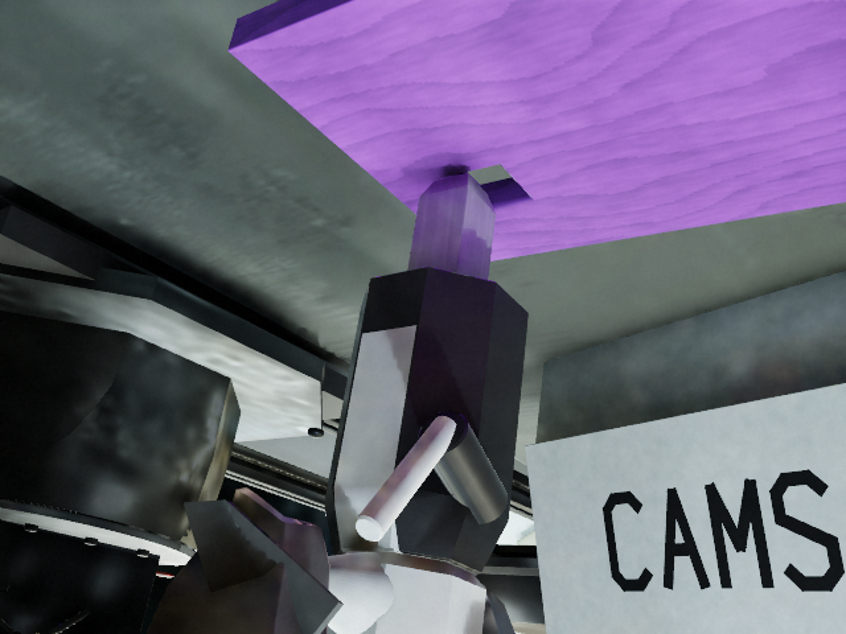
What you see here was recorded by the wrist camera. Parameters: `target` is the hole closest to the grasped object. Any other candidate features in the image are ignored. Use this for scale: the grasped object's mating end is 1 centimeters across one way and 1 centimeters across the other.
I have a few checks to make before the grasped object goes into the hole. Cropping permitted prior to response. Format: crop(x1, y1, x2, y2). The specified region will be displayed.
crop(330, 60, 690, 420)
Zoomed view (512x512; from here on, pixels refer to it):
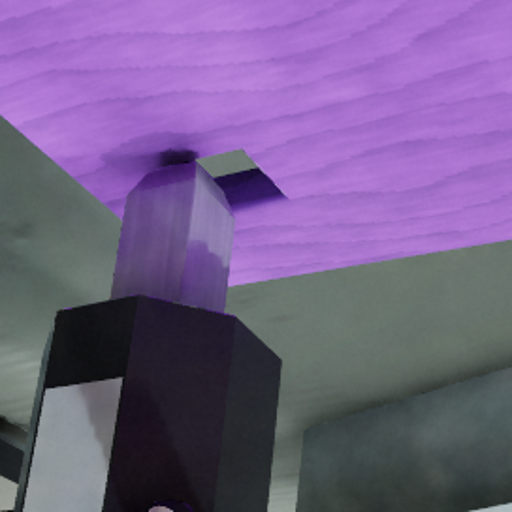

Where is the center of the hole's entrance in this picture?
[223, 185]

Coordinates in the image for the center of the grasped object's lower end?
[185, 181]

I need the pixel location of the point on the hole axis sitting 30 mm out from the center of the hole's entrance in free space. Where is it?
[192, 401]

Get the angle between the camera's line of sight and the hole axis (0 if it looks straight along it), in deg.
58.3°

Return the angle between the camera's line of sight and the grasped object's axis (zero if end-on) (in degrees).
56.0°

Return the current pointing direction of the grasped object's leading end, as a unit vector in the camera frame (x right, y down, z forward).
[0.14, -0.89, 0.43]

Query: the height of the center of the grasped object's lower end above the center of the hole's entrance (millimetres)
2.5 mm

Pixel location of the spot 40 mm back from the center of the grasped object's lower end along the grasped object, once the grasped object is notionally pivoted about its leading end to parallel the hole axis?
[136, 485]

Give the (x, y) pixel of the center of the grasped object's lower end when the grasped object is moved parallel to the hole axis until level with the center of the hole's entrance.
[187, 164]

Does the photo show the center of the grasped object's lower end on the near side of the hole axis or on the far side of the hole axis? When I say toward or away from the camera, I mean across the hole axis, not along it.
near side

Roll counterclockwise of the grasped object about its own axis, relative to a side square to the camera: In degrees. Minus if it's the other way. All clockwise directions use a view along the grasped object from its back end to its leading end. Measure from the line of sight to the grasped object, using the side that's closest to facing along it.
35.6

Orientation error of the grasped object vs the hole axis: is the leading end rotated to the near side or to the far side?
far side

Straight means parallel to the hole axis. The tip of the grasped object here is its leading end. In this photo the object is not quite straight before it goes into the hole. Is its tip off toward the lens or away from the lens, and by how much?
Away from the lens, 2.4°

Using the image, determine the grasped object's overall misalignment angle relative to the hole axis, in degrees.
2.5°
